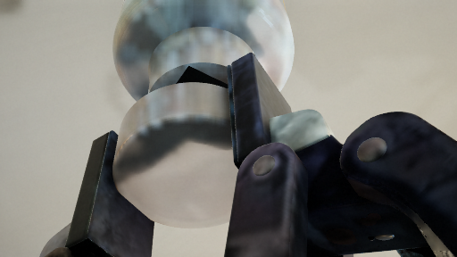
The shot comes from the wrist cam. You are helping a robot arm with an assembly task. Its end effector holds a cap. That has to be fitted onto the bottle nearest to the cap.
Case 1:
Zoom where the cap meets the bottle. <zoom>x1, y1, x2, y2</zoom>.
<zoom>70, 0, 310, 240</zoom>
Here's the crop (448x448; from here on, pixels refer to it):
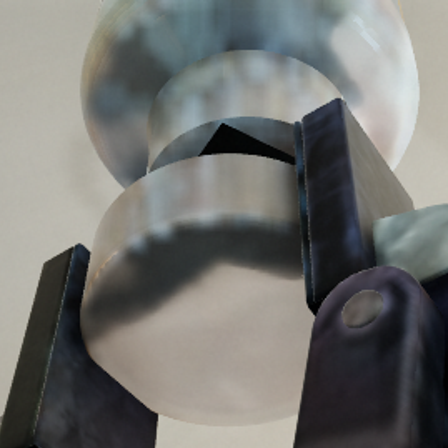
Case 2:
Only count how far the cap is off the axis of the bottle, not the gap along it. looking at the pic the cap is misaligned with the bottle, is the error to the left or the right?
to the left
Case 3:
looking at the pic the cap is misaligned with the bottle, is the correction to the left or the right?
to the right
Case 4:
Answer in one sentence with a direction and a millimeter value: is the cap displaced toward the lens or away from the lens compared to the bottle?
It is displaced 3.7 mm away from the lens.
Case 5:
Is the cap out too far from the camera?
Yes
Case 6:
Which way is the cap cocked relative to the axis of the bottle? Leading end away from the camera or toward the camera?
Away
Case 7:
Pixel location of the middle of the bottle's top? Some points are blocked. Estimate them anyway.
(249, 201)
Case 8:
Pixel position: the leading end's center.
(231, 268)
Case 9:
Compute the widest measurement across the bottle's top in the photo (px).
210
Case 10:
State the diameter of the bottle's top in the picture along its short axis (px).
158
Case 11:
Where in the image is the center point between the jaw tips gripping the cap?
(224, 225)
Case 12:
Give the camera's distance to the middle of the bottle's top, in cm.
13.7 cm
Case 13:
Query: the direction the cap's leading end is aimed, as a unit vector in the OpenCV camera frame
[-0.05, -0.63, 0.77]
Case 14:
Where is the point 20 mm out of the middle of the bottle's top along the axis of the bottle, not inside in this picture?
(248, 301)
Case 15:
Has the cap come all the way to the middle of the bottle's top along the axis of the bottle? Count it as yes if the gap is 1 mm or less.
No
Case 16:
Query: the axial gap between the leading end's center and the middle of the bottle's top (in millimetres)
10.2
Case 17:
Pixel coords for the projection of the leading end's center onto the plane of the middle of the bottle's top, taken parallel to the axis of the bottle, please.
(233, 219)
